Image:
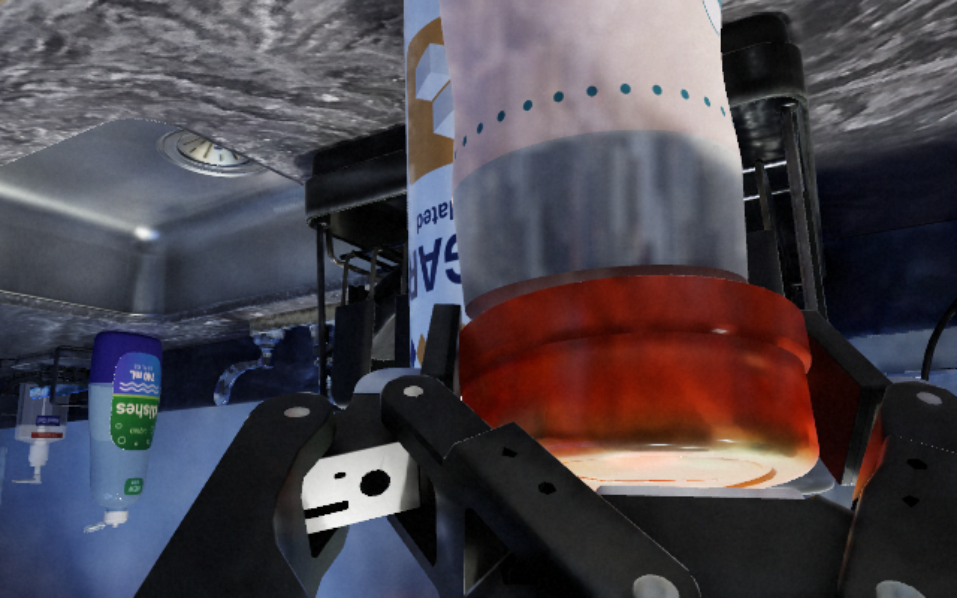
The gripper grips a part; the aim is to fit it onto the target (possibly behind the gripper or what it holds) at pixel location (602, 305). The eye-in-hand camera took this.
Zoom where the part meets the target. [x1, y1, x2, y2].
[330, 48, 880, 598]
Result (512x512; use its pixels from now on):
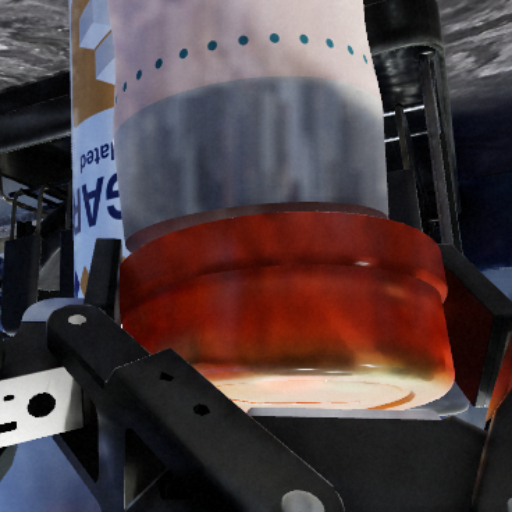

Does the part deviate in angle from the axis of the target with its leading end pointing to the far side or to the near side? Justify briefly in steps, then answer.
If it were straight, the part would be seen about 81° from end-on
It's seen about 70° from end-on
Its rear end leans 81 - 70 = 11° to the near side, so its leading end points to the far side
Answer: far side

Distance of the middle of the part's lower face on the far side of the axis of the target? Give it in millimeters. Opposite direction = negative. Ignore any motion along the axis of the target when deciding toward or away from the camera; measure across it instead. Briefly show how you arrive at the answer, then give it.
Leading end at (271, 275), target at (252, 240)
Gap along the axis ≈ 8.4 mm
Pushed straight on, it lands at (268, 242)
Its miss has a component of 3.7 px to the far side
Scale that way ≈ 0.85 px/mm
Offset = 3.7 / 0.85 = 4.4 mm
Answer: 4.4

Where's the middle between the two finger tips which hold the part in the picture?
(261, 262)

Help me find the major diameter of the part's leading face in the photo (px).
324

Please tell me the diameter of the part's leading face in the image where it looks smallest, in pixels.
109

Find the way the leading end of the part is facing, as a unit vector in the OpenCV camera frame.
[0.00, -0.91, 0.41]

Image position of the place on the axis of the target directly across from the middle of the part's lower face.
(255, 274)
